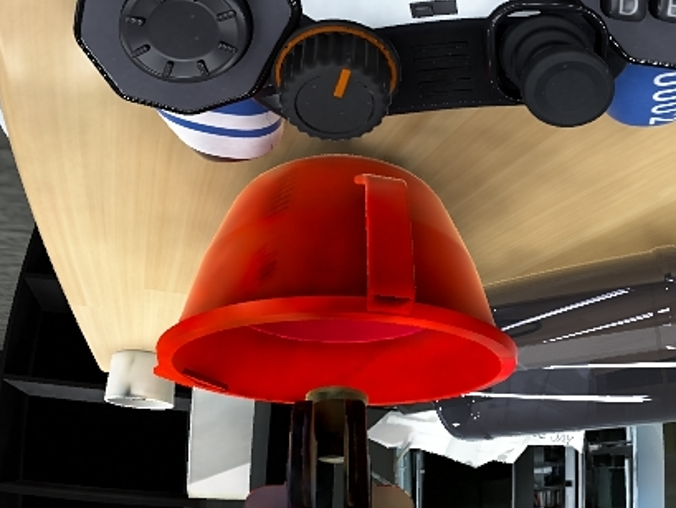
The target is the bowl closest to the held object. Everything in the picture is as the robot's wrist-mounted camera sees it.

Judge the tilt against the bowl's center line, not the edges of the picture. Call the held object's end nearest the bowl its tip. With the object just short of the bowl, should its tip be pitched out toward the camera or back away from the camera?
Out toward the camera

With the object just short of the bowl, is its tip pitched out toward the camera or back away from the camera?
Back away from the camera

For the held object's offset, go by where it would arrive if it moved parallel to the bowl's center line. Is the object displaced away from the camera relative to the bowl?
No
